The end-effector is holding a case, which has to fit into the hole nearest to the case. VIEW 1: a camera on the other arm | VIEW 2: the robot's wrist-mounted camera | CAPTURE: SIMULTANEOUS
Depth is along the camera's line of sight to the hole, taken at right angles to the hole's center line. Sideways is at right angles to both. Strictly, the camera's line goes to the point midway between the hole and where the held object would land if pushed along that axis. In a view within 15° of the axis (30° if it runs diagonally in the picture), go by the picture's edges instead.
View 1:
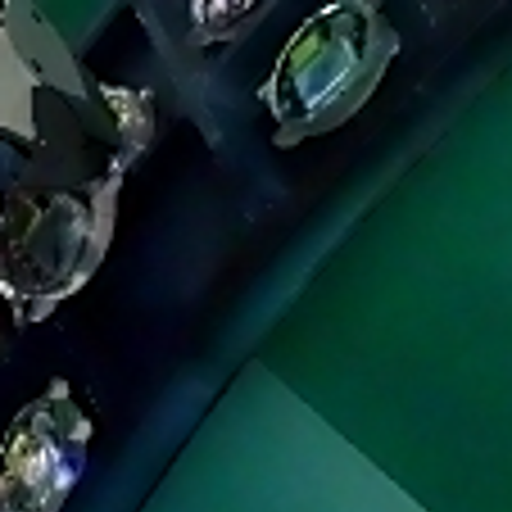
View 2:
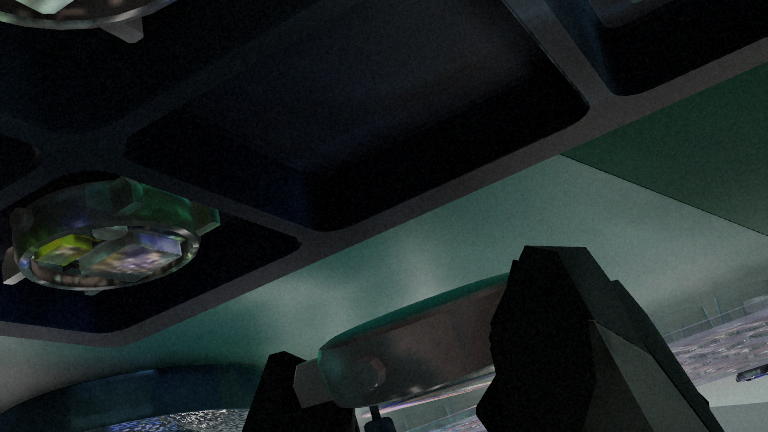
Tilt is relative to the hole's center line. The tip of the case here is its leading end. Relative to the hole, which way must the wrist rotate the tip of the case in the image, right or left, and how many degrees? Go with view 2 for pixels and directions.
Right, 5 degrees
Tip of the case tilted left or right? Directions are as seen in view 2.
Left
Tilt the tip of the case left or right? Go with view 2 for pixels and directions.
Right
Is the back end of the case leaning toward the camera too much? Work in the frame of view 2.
No
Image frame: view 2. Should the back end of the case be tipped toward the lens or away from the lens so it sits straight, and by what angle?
Toward the lens, 19°
